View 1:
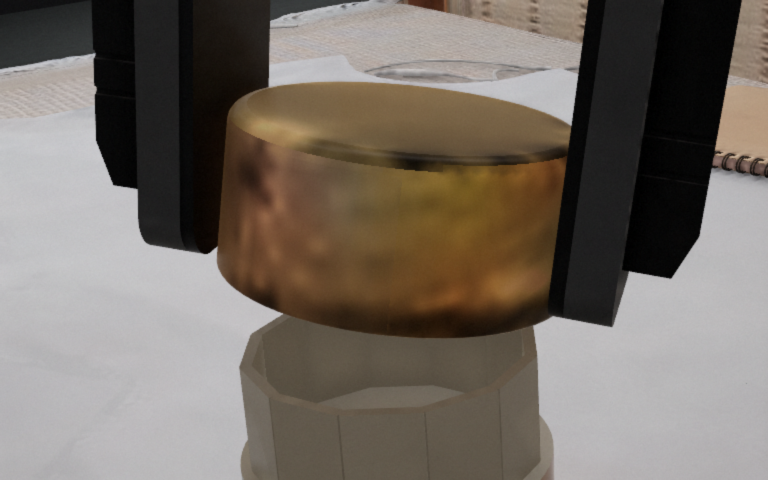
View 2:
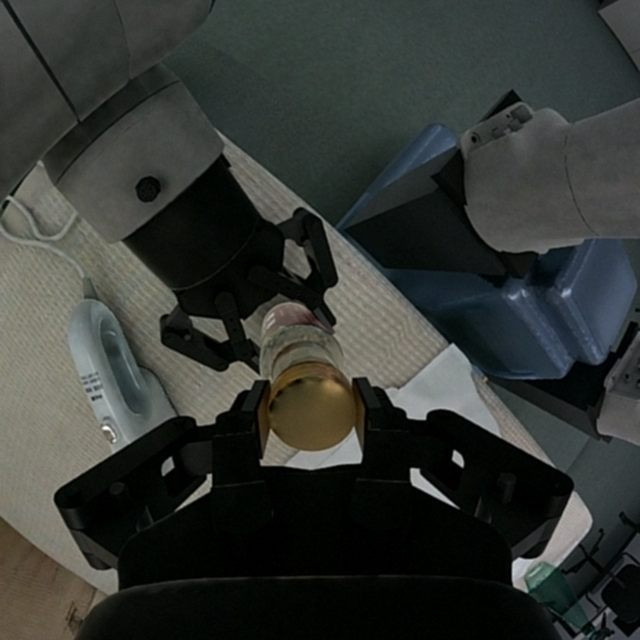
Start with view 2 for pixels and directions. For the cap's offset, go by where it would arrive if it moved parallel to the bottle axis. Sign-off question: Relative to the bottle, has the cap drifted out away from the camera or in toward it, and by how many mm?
Out away from the camera, 2.1 mm
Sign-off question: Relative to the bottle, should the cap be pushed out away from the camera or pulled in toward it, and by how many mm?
In toward the camera, 2.1 mm
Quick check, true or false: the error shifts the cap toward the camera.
False
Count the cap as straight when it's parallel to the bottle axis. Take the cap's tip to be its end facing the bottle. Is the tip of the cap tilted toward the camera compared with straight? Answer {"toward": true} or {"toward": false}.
{"toward": true}
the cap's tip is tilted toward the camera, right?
yes
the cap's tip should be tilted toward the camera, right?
no
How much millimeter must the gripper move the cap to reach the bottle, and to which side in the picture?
1.1 mm to the right
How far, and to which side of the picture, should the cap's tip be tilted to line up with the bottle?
10° to the left
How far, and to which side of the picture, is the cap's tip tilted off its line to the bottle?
10° to the right
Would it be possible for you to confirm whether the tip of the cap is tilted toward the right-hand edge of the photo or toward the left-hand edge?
It is tilted toward the right-hand edge.
